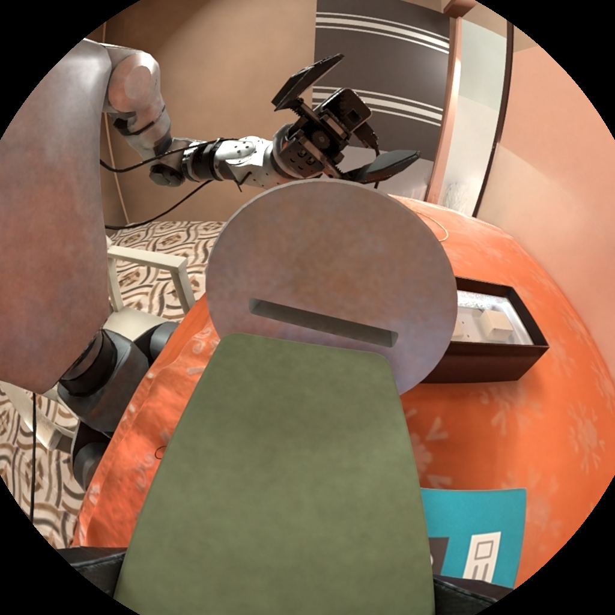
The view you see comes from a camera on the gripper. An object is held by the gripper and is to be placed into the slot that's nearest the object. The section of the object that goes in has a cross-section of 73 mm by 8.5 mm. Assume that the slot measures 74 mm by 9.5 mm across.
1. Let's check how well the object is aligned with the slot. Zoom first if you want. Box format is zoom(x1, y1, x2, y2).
zoom(90, 220, 470, 600)
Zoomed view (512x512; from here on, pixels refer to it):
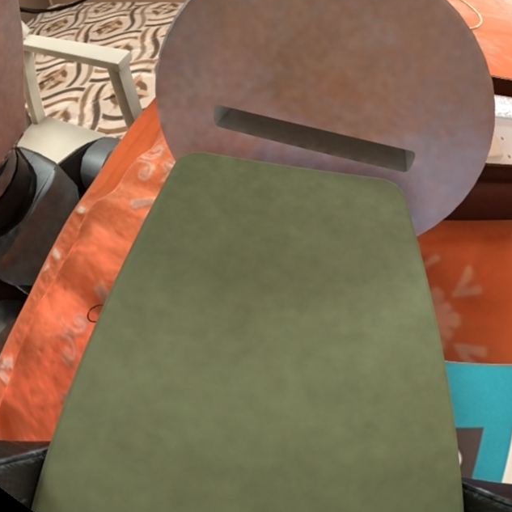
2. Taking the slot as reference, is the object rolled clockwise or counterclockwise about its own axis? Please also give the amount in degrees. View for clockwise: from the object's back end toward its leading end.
1° clockwise
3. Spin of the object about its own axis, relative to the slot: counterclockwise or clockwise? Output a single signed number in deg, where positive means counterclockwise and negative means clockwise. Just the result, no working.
-1
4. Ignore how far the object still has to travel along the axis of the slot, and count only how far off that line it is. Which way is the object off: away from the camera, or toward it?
away
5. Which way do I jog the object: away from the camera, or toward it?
toward
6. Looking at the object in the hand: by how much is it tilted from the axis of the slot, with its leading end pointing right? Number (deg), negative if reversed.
-10
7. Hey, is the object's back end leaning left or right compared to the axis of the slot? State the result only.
Right
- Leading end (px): (291, 174)
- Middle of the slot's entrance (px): (311, 138)
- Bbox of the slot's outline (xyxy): [213, 103, 417, 173]
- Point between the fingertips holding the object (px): (254, 498)
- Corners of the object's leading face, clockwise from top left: (191, 147), (392, 177), (385, 195), (192, 167)
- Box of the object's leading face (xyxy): [191, 147, 392, 195]
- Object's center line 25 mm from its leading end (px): (285, 233)
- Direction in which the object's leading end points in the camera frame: [0.06, -0.49, 0.87]
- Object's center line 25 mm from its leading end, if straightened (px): (268, 230)
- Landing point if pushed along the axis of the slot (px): (301, 149)
